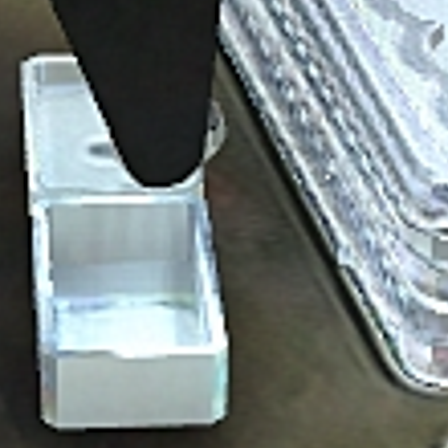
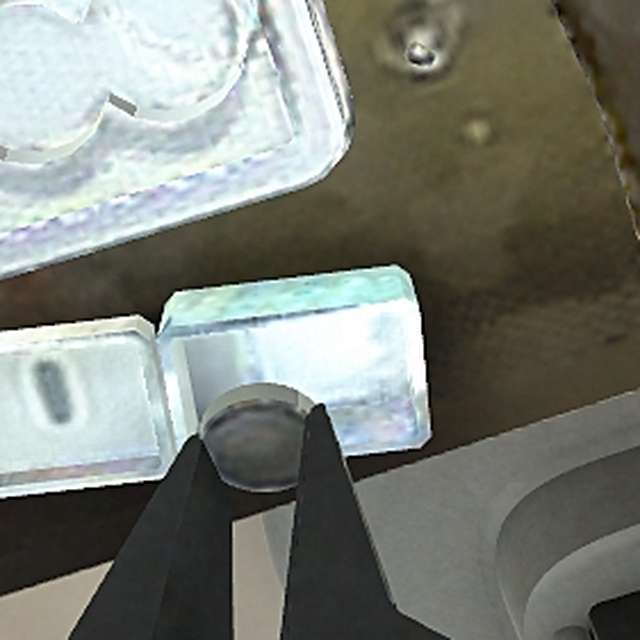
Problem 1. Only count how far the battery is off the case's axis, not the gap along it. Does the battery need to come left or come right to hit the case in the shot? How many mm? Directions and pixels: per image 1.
Left, 4 mm
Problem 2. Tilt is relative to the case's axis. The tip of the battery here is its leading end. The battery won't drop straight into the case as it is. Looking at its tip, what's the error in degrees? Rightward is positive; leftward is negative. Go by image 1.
+11°
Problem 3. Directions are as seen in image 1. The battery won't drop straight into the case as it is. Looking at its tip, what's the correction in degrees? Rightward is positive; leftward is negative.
-11°
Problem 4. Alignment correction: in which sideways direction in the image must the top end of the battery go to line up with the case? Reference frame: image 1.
Right
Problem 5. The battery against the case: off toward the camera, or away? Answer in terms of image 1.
away
